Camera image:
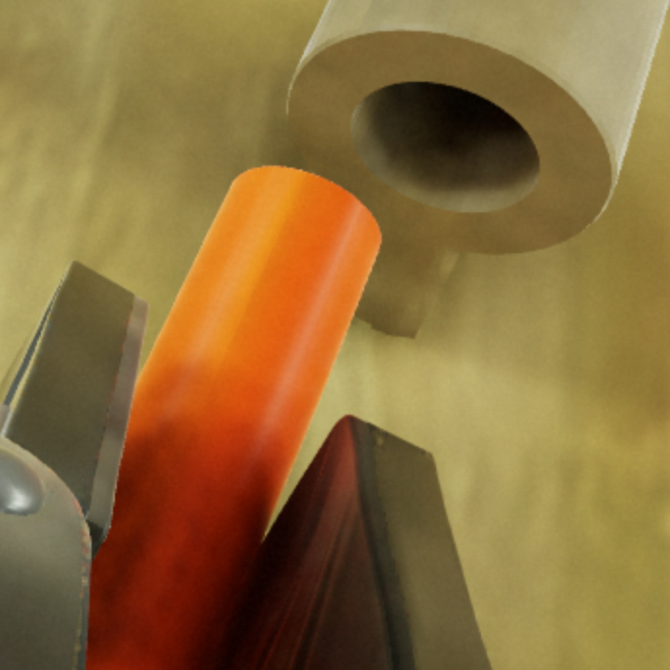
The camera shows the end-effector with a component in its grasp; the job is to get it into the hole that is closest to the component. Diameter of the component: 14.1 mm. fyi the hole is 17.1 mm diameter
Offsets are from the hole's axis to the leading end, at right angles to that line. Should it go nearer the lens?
Yes

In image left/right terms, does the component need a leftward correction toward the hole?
No

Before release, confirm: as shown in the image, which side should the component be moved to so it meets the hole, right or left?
Right

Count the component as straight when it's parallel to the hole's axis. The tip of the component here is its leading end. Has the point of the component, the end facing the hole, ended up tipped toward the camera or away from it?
Toward the camera
